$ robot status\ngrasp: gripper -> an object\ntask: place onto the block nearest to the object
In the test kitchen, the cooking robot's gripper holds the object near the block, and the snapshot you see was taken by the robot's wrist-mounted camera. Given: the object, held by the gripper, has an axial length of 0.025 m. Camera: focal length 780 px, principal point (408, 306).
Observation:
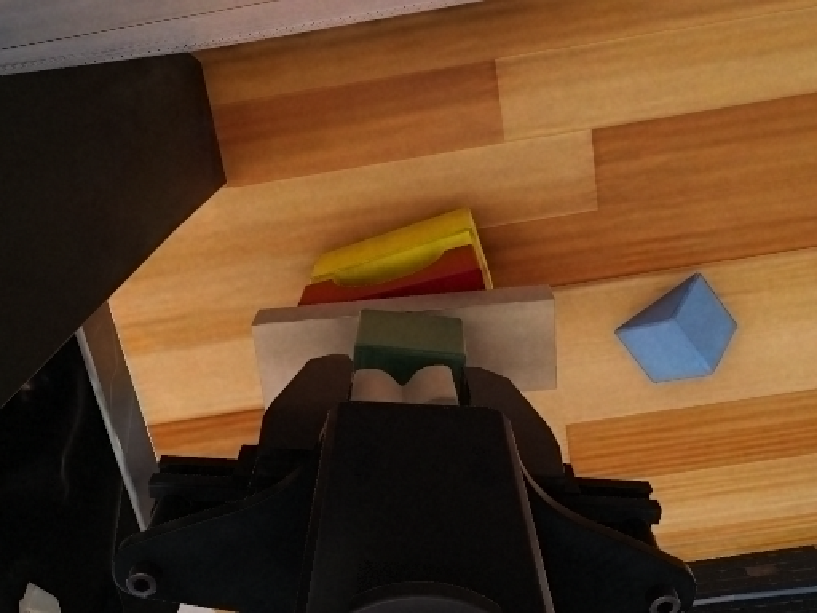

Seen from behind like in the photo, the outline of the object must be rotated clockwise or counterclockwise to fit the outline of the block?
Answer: clockwise
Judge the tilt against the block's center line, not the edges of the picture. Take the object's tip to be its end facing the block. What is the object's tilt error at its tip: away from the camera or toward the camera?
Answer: The tip is off by 8° away from the camera.
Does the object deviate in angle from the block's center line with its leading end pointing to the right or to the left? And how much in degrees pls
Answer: left, 1°
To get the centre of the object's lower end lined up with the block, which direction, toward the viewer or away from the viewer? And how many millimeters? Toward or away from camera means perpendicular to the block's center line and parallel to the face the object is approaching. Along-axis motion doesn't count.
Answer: away, 0.4 mm
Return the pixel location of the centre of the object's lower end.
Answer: (403, 412)
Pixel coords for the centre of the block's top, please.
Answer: (404, 401)
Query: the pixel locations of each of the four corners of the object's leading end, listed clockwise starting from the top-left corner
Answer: (353, 366), (451, 363), (452, 456), (357, 459)
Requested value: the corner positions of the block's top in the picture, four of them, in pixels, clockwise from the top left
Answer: (354, 344), (466, 356), (451, 454), (344, 444)
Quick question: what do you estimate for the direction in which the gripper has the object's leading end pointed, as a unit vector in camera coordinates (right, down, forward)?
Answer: [-0.02, -0.21, 0.98]
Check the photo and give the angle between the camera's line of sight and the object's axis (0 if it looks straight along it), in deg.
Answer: 20°
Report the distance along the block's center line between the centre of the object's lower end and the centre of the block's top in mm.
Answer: 6.8 mm
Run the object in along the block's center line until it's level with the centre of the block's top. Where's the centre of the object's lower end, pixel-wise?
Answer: (403, 399)
